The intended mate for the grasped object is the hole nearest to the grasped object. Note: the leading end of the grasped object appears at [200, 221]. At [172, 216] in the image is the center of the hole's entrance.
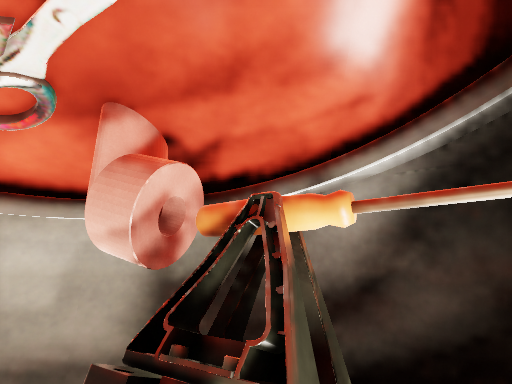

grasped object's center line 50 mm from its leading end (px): [290, 212]
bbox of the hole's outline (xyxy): [158, 196, 185, 236]
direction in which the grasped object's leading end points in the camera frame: [-0.86, 0.13, 0.49]
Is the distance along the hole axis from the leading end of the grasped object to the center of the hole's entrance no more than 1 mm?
no
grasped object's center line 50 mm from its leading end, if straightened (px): [293, 247]
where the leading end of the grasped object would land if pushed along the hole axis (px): [180, 216]
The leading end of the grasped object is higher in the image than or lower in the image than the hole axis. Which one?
higher
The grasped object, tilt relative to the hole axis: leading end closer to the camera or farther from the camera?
farther
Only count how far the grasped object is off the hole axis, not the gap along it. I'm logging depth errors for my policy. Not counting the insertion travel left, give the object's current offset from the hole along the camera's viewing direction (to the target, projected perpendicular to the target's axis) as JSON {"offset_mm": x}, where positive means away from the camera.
{"offset_mm": 6.5}
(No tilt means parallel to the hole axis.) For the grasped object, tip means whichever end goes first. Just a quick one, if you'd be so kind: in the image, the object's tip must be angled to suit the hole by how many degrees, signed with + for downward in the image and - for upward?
-16°
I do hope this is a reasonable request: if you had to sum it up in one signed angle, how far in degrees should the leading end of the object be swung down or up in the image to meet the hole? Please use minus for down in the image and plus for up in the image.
+16°
